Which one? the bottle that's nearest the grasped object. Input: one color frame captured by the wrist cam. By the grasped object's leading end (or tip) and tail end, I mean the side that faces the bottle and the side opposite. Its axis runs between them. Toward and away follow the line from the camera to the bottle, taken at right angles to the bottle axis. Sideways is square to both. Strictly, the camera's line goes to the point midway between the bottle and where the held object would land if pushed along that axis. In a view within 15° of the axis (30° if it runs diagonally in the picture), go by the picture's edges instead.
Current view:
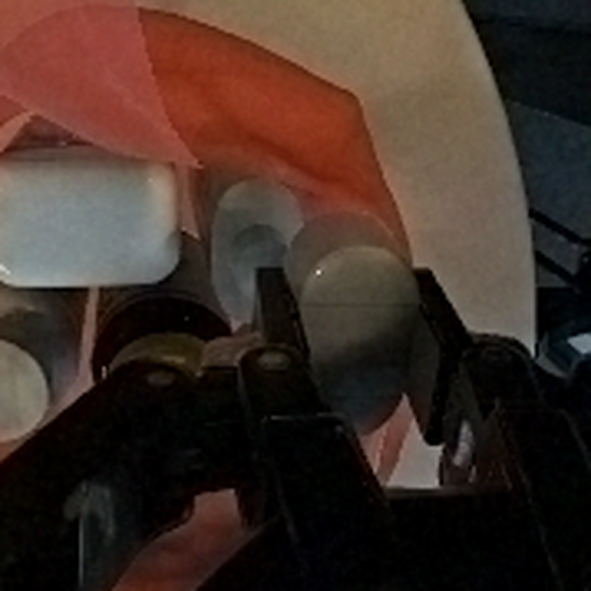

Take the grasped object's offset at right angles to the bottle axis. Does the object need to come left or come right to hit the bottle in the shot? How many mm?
Left, 11.5 mm
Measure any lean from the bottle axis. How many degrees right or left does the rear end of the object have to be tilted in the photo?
5.2° right.
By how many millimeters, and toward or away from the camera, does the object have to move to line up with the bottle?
2.8 mm away from the camera.
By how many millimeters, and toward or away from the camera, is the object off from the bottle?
2.8 mm toward the camera.
